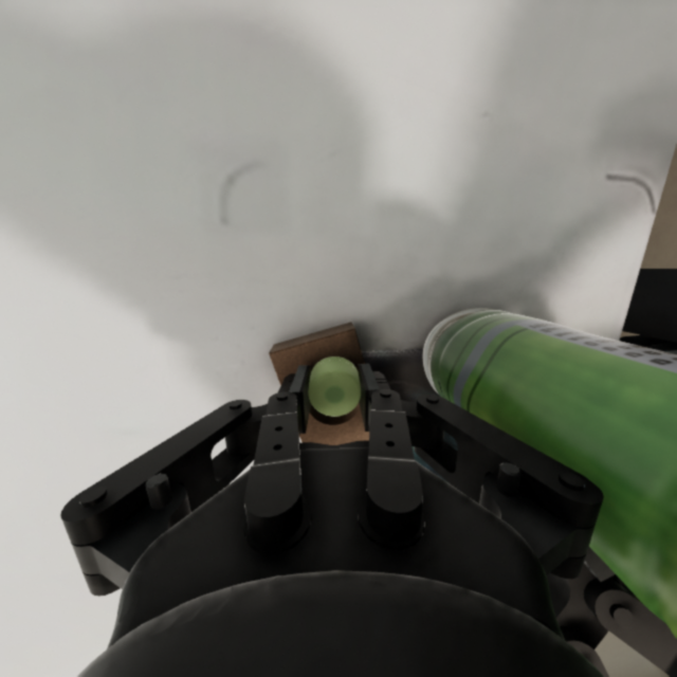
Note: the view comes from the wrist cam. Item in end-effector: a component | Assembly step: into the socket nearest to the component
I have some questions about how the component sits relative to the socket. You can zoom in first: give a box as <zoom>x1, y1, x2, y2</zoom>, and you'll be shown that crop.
<zoom>210, 270, 380, 440</zoom>
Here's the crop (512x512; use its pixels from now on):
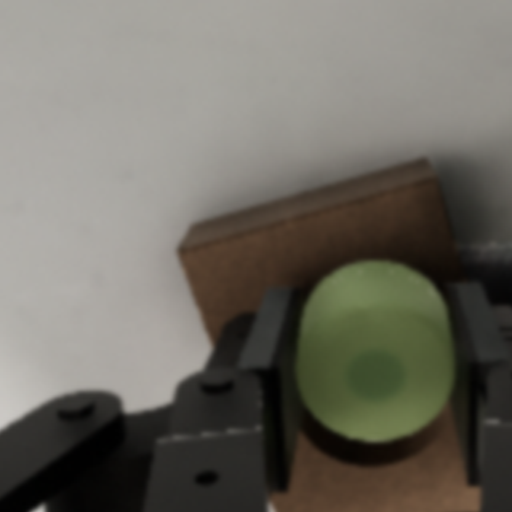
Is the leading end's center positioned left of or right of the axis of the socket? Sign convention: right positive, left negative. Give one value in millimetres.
2.1
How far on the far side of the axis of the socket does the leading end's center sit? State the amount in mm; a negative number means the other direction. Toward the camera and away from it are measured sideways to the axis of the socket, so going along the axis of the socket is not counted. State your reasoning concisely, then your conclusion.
Leading end at (375, 328), socket at (373, 394)
Gap along the axis ≈ 5.6 mm
Pushed straight in, it lands at (373, 317)
Its miss has a component of 76.4 px toward the camera
Scale that way ≈ 4.4 px/mm
Offset = 76.4 / 4.4 = 17.4 mm
So: -17.4
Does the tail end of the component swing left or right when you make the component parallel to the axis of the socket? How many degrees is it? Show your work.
Leading end at (375, 328)
10 mm back along its center line: (375, 353)
If it were straight, that would be at (378, 350)
The difference has a component of 3.5 px left
At about 5.4 px/mm, that's 3.5 / 5.4 = 0.6 mm
Its tail end leans asin(0.6 / 10) = 3° that way, so its leading end points right
So: Right, 3°
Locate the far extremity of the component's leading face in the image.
(384, 392)
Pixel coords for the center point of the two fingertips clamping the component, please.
(375, 344)
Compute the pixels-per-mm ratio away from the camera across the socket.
4.3
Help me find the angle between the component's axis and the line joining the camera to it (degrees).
27°
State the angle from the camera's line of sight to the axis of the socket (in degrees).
28°
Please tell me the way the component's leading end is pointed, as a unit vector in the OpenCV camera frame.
[-0.02, -0.32, 0.95]
